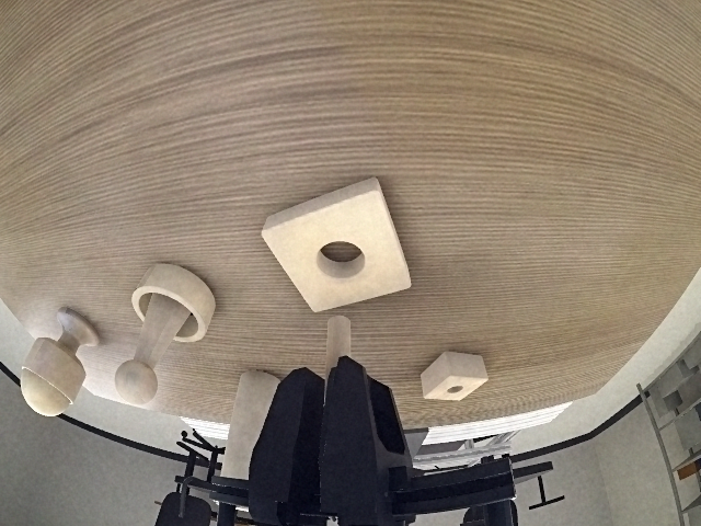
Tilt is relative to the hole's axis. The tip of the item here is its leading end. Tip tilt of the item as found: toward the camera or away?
As found, the tip is tilted 4° toward the camera.
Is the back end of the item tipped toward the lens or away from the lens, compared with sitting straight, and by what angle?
Away from the lens, 4°
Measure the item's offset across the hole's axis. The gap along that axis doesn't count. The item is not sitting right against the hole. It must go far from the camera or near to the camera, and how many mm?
Near to the camera, by 23.8 mm.
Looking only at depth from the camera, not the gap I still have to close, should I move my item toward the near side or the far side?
Toward the near side.
